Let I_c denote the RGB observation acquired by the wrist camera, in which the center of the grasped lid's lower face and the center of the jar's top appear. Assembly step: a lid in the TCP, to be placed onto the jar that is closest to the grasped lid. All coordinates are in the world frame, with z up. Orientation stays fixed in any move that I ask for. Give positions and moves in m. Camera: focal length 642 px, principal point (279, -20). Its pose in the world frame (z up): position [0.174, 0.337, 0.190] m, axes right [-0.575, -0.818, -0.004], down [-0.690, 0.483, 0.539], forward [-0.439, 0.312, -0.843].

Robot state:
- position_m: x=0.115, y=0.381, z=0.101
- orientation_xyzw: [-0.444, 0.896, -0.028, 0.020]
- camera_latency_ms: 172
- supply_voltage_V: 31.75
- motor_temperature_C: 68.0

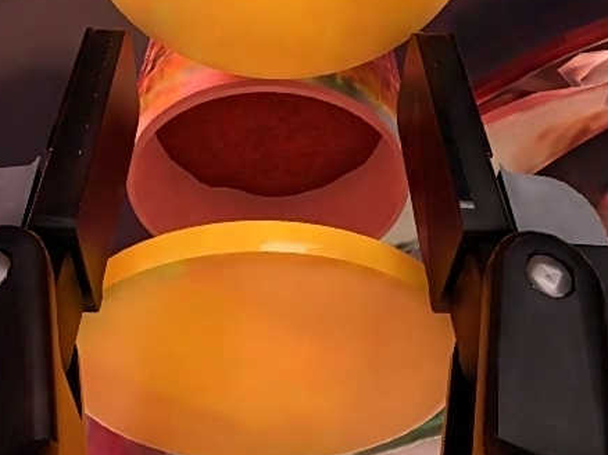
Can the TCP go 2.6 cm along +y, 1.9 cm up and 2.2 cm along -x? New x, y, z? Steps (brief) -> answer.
Now at x=0.115, y=0.381, z=0.101
Move by x=-0.022, y=0.026, z=0.019
x: 0.115 - 0.022 = 0.093
y: 0.381 + 0.026 = 0.407
z: 0.101 + 0.019 = 0.120
=> x=0.093, y=0.407, z=0.120
